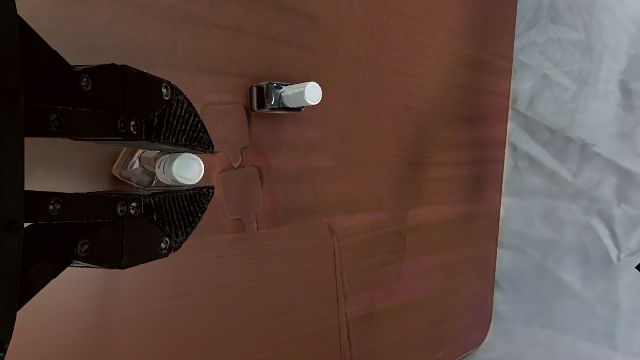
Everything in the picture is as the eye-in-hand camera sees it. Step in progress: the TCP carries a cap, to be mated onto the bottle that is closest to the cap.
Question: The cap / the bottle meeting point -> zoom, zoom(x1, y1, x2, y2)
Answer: zoom(100, 110, 200, 210)
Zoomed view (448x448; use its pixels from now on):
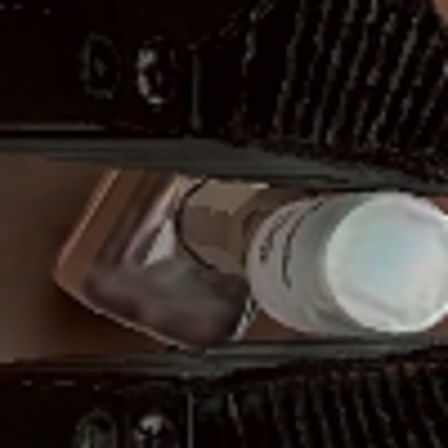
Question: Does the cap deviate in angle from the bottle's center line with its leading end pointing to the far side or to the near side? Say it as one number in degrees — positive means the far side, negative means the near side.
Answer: 2
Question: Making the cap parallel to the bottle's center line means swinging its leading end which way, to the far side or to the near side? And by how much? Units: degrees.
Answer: 2° to the near side
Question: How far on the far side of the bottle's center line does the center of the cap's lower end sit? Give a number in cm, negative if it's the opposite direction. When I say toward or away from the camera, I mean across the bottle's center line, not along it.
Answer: 0.37
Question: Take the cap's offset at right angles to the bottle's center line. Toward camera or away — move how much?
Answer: 3.7 mm toward the camera.
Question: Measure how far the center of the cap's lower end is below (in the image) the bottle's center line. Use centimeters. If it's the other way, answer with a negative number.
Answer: 0.26
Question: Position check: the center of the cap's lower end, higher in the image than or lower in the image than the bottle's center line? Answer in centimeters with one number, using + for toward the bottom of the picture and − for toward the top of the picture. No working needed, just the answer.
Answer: 0.26
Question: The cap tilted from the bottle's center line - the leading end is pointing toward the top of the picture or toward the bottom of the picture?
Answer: Down
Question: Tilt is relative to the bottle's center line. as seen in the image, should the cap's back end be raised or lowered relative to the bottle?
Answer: it should be lowered.
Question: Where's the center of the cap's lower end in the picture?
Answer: (318,266)
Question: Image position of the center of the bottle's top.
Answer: (280,234)
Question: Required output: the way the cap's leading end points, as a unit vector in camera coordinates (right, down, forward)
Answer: [-0.60, -0.02, 0.80]
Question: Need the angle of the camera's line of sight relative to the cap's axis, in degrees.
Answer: 15
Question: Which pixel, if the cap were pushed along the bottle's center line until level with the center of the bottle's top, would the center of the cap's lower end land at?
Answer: (305,262)
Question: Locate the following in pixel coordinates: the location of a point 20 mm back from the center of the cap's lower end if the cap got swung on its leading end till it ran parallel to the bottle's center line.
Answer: (369,280)
